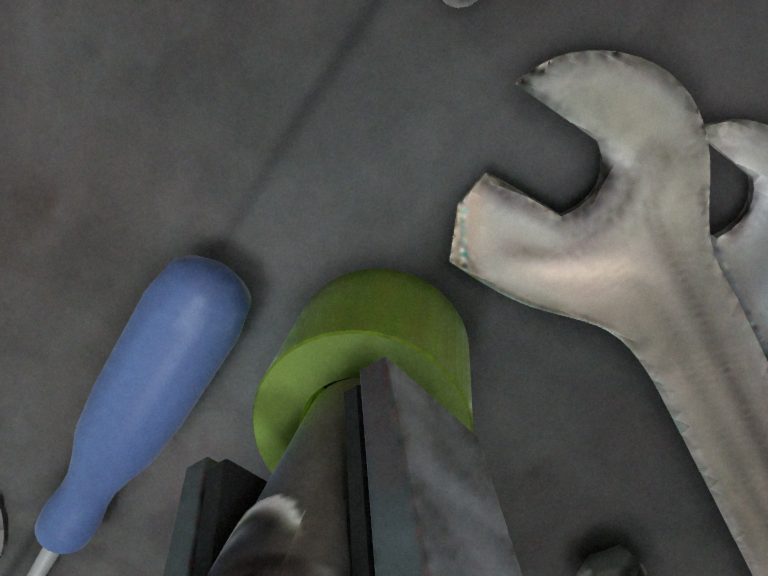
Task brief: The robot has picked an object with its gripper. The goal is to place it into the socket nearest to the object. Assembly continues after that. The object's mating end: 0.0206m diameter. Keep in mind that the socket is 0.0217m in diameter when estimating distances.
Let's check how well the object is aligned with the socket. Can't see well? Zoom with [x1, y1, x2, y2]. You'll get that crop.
[180, 236, 520, 576]
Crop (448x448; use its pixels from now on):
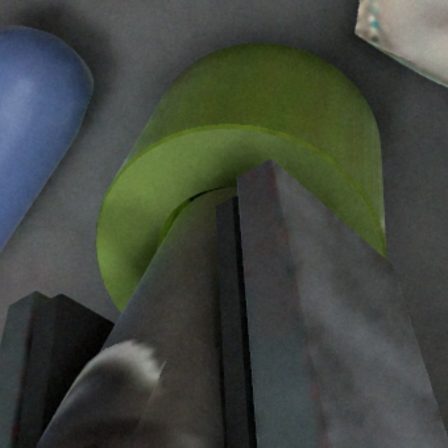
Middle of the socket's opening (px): (237, 260)
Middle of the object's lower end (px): (245, 260)
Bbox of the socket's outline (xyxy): [157, 187, 320, 328]
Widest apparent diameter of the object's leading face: 163 px
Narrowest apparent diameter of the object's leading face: 138 px
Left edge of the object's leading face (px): (167, 237)
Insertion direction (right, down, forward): [0.11, -0.35, 0.93]
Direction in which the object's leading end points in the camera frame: [0.18, -0.32, 0.93]
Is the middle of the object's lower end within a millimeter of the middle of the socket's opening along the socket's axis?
No
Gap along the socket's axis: 4 mm
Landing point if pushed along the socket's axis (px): (249, 243)
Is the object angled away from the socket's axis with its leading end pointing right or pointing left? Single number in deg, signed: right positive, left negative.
5
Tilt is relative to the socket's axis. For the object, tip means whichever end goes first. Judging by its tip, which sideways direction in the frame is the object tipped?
Right
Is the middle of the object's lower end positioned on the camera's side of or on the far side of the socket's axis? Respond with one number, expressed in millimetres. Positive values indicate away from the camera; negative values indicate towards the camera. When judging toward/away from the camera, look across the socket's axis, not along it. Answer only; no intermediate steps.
-3
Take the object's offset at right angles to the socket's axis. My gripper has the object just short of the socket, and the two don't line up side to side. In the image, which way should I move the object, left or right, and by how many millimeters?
Left, 1 mm
